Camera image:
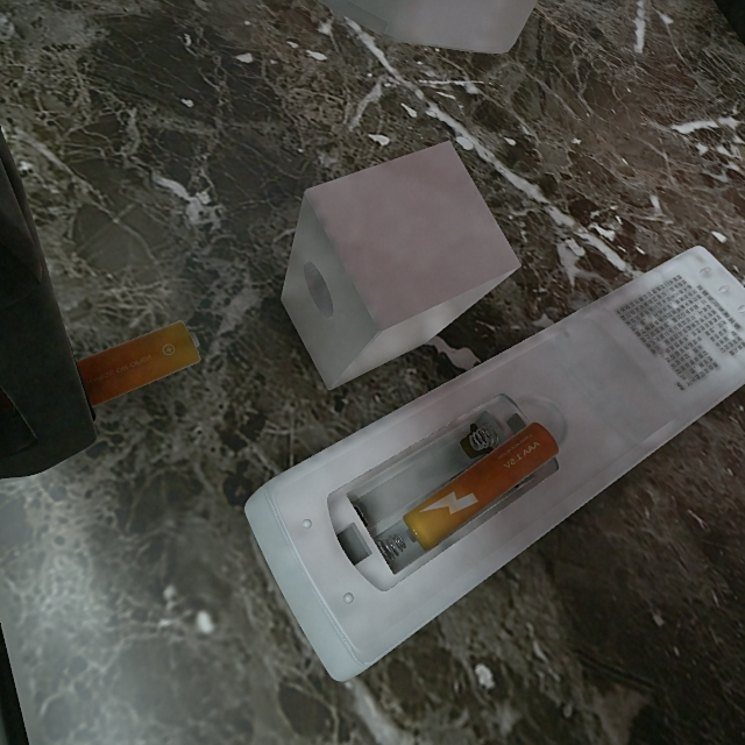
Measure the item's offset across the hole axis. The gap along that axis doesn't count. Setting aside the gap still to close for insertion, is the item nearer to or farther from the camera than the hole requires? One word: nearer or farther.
farther
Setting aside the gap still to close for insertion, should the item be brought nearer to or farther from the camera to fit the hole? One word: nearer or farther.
nearer
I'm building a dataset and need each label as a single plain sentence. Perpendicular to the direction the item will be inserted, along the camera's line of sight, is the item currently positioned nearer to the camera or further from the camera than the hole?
It is positioned further from the camera.
